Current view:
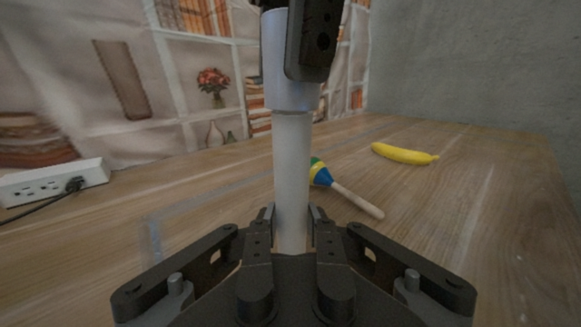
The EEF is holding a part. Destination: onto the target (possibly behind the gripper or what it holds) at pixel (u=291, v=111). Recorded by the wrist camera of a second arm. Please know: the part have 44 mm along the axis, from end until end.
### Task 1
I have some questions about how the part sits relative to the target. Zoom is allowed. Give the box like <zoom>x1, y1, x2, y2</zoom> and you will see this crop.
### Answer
<zoom>230, 60, 330, 160</zoom>
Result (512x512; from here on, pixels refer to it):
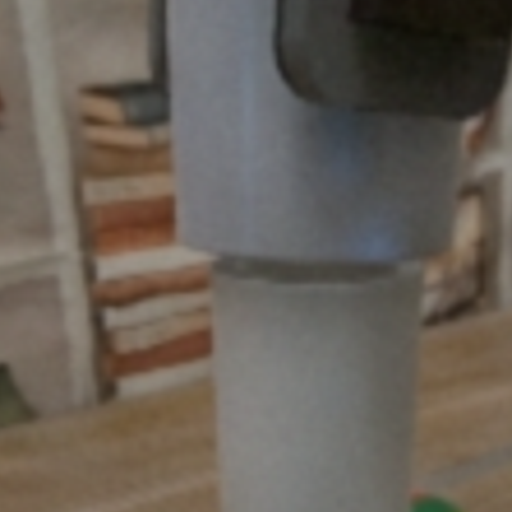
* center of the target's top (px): [316, 261]
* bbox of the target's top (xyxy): [208, 245, 423, 282]
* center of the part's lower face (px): [315, 242]
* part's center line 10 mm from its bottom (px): [317, 154]
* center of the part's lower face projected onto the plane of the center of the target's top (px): [315, 261]
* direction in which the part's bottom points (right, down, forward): [-0.02, 0.90, 0.43]
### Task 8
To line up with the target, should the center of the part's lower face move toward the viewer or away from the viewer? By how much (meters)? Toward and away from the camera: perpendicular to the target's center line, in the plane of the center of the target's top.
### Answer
Unclear from this view: probably between 0.008 m toward and 0.006 m away. A closer look or another angle would help.
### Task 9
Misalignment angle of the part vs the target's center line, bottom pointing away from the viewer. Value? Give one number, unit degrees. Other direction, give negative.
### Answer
-1
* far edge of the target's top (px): [316, 245]
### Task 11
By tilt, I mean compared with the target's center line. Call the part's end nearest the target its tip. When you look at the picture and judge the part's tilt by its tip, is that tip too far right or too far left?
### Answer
The tip is too far left.
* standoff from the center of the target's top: 0.002 m
